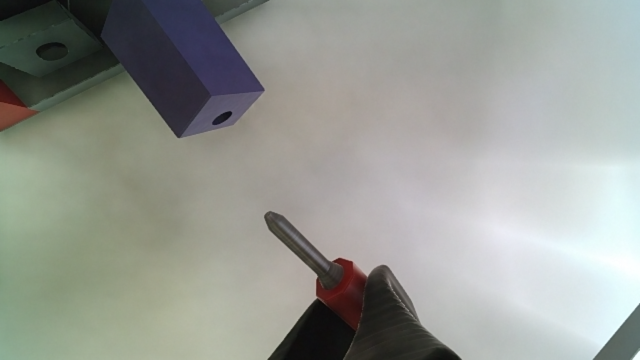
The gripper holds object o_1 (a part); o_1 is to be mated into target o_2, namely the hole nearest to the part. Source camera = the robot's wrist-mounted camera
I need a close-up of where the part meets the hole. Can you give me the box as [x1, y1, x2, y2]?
[100, 60, 370, 330]
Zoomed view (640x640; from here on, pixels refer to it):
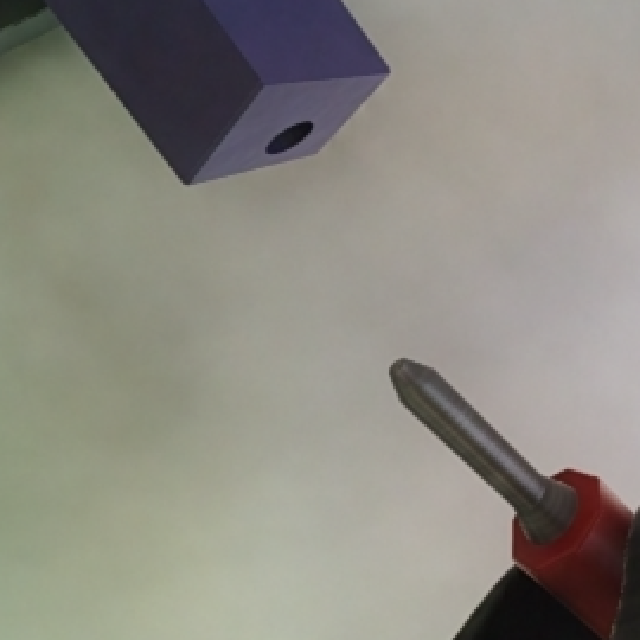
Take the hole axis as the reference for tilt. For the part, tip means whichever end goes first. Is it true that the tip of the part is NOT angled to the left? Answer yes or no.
no
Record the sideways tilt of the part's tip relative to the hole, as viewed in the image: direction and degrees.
Left, 8°
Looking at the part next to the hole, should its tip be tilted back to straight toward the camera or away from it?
Its tip should be tilted back away from the camera.
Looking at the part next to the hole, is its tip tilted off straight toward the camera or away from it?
Its tip is tilted off toward the camera.
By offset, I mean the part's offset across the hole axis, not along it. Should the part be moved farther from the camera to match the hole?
Yes
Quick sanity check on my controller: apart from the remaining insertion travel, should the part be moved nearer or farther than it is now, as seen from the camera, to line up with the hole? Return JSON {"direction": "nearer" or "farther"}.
{"direction": "farther"}
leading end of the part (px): (395, 364)
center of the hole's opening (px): (290, 138)
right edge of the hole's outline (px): (313, 123)
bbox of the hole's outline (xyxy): [265, 121, 313, 154]
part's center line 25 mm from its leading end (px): (517, 481)
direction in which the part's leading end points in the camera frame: [-0.61, -0.71, -0.37]
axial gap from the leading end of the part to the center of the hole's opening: 32 mm
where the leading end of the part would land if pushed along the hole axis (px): (239, 155)
